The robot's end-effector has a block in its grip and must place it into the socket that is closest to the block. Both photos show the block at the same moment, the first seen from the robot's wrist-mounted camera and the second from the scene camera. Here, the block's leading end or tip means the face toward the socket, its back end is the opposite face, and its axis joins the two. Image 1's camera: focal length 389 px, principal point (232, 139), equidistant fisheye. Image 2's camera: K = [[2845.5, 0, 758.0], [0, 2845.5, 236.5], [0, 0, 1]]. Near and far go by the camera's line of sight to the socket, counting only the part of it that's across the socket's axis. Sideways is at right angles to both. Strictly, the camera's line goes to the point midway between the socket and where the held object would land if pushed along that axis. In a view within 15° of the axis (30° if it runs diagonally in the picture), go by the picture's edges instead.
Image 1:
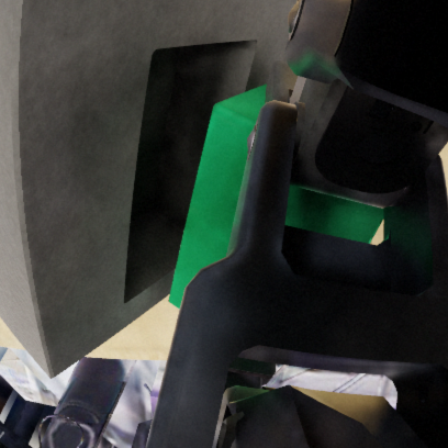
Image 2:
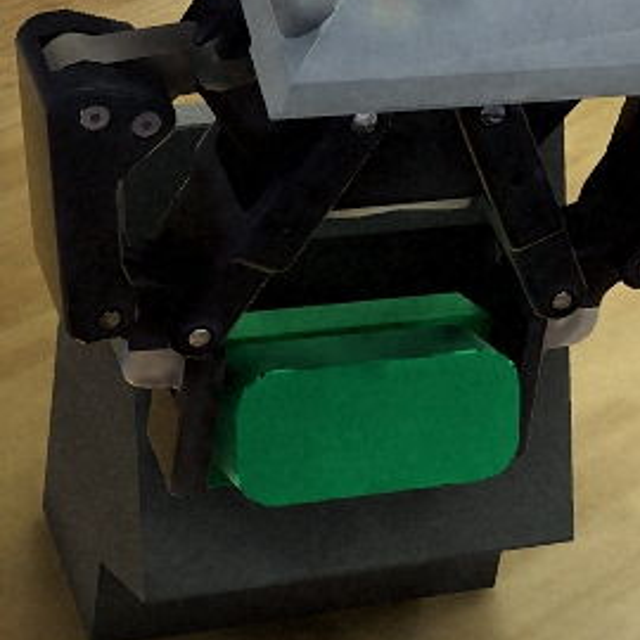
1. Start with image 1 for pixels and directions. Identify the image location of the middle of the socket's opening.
(186, 179)
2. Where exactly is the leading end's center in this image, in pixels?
(218, 197)
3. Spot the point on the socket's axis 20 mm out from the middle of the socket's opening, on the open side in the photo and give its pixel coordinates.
(254, 220)
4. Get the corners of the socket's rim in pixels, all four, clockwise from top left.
(152, 49), (258, 39), (205, 246), (123, 304)
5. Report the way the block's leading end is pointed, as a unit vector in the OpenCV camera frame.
[-0.84, -0.41, 0.36]
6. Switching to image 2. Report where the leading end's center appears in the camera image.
(320, 376)
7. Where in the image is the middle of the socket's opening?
(349, 318)
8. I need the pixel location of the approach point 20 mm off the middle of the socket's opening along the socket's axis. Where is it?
(380, 334)
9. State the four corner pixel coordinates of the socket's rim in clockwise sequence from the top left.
(190, 249), (494, 222), (498, 383), (198, 418)
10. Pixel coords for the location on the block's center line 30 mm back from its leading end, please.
(366, 414)
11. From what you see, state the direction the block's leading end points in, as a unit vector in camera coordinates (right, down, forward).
[-0.44, -0.22, 0.87]
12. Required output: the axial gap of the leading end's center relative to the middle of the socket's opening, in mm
4 mm
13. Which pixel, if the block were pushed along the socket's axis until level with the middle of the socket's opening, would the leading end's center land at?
(314, 372)
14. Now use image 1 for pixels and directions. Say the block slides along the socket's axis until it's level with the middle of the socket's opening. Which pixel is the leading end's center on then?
(206, 190)
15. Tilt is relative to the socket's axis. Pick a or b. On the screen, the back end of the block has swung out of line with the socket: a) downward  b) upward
b
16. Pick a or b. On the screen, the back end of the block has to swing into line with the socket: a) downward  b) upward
a
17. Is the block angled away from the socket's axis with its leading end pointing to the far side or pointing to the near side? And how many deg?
near side, 4°
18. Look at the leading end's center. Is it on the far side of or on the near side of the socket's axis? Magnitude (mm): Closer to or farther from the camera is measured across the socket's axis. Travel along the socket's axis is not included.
far side, 14 mm
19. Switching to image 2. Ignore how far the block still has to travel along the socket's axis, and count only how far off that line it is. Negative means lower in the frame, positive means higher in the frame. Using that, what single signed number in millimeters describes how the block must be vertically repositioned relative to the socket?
+14 mm
